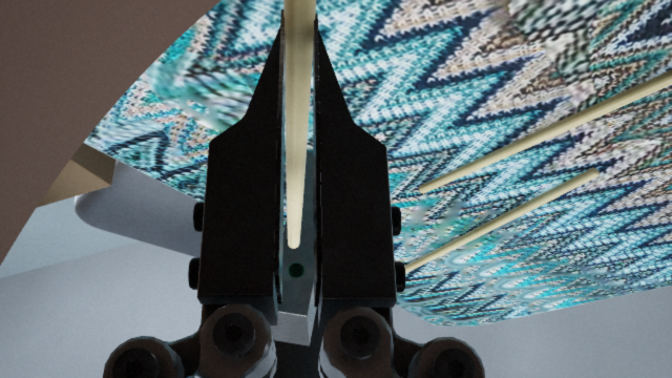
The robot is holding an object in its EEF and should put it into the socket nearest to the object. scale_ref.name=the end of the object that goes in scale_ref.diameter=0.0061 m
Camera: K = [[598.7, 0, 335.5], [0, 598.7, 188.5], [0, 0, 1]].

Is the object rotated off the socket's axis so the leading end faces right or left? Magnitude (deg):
2° left
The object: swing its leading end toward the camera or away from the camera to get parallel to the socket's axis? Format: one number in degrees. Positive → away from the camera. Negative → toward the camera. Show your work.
If it were straight, the object would be seen about 25° from end-on
It's seen about 14° from end-on
Its tail end leans 25 - 14 = 11° toward the camera, so its leading end points away from the camera
=> -11
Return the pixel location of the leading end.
(293, 243)
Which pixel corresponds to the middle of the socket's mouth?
(296, 270)
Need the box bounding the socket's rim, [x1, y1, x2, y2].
[288, 263, 303, 277]
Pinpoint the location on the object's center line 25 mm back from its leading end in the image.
(294, 230)
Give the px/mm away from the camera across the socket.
1.7
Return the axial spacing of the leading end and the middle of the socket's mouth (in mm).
29.7
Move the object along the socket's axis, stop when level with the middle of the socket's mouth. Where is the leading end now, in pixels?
(296, 266)
